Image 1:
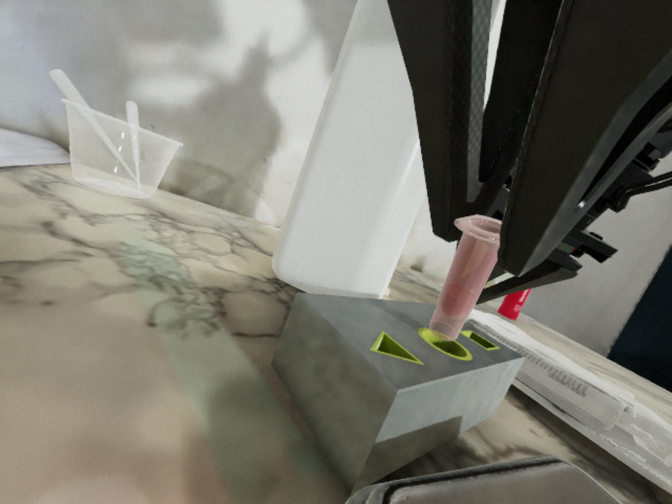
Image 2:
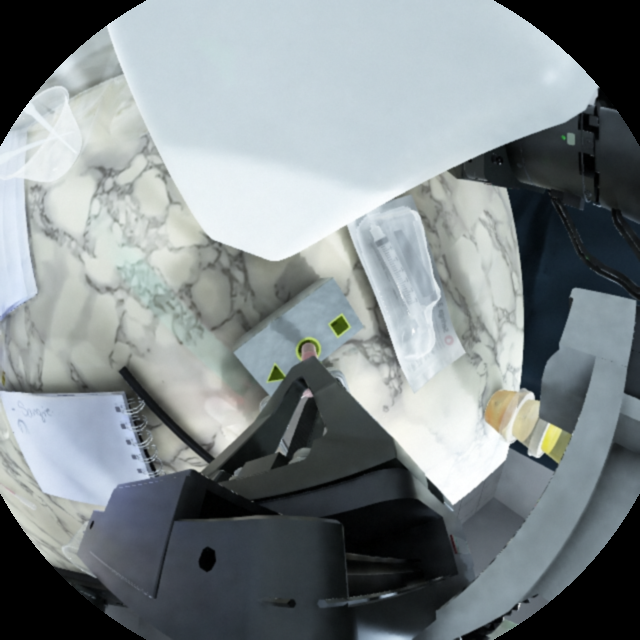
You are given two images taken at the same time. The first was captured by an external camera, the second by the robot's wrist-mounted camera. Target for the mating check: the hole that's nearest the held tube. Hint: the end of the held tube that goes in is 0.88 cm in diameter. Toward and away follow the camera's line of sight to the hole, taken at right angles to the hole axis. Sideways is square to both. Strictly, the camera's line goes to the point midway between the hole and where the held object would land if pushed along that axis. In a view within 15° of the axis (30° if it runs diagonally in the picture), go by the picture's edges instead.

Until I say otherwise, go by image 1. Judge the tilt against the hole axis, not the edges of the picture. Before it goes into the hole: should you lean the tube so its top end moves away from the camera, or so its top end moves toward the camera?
away

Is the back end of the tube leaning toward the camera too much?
Yes

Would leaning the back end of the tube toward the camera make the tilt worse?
Yes

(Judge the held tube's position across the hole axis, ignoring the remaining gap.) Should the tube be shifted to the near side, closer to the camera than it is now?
Yes

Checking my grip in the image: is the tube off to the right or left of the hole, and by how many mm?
Left, 1.6 mm

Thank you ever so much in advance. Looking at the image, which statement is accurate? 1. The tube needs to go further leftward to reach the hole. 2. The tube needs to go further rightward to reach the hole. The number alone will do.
2
